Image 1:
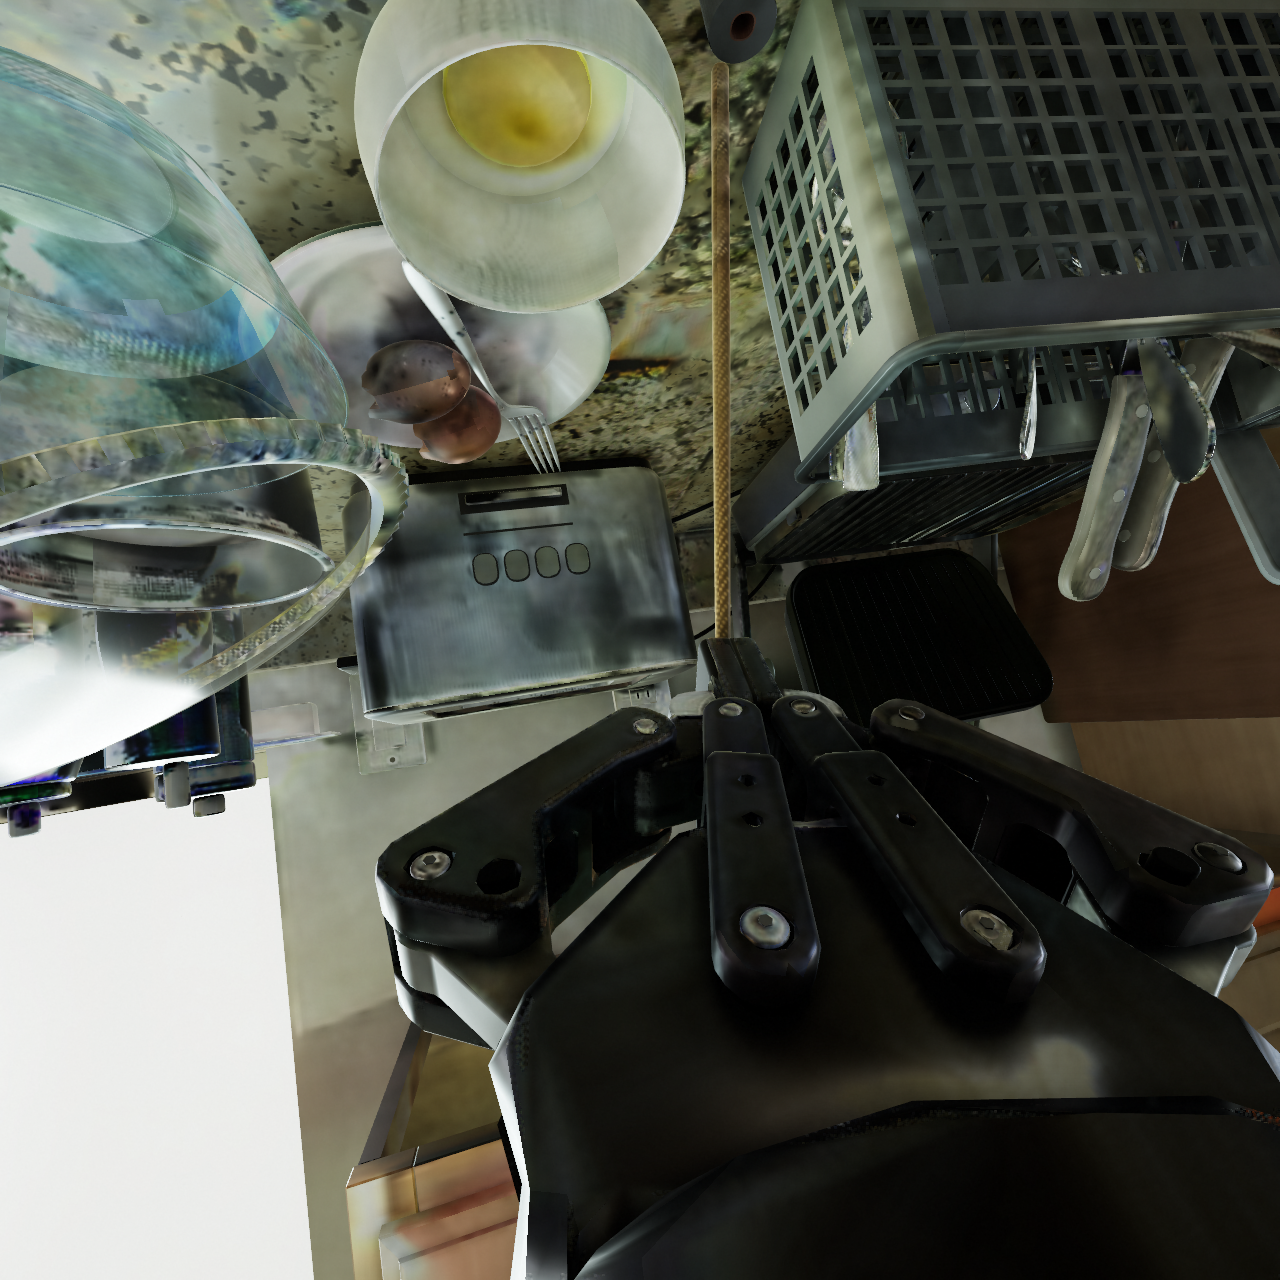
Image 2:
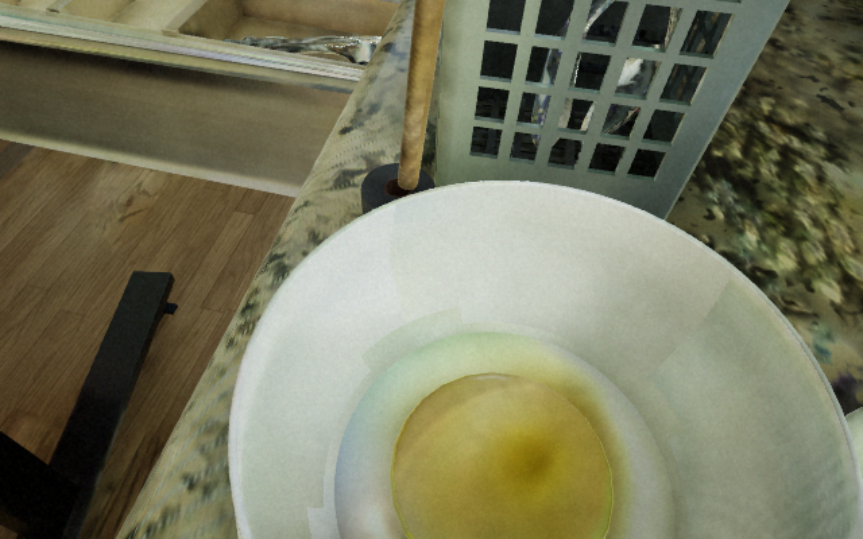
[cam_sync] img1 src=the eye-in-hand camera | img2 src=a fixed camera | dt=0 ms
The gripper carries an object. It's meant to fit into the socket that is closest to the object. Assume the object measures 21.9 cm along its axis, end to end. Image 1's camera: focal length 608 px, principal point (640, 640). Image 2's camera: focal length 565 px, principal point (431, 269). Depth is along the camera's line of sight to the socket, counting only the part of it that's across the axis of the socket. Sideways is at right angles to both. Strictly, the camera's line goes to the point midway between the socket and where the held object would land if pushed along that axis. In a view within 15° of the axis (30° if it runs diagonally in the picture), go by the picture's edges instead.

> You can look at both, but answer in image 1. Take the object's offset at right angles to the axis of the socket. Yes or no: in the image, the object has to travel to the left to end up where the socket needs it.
No

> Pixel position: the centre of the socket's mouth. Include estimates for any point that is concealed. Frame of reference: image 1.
(742, 26)

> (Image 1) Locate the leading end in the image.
(720, 68)

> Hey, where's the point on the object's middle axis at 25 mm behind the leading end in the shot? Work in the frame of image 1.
(720, 146)

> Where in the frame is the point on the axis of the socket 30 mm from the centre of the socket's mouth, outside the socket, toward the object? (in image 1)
(762, 111)

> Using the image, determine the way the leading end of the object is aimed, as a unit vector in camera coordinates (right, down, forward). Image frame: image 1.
[0.00, -1.00, 0.07]

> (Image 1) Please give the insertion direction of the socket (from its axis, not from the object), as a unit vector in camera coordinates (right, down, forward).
[-0.18, -0.97, 0.14]

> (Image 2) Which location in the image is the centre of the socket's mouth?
(398, 187)

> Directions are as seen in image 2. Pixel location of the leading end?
(407, 182)

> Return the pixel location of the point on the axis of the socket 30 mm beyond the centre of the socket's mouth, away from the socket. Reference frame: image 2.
(398, 95)

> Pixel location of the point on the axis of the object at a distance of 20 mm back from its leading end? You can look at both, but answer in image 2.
(414, 129)

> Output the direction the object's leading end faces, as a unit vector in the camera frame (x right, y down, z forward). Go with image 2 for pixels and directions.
[-0.11, 0.46, 0.88]

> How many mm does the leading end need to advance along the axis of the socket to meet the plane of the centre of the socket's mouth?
10.0 mm

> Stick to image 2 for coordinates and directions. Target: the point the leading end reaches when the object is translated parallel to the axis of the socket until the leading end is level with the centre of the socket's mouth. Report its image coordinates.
(407, 210)

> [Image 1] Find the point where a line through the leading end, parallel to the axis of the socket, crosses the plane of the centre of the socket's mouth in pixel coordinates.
(713, 41)
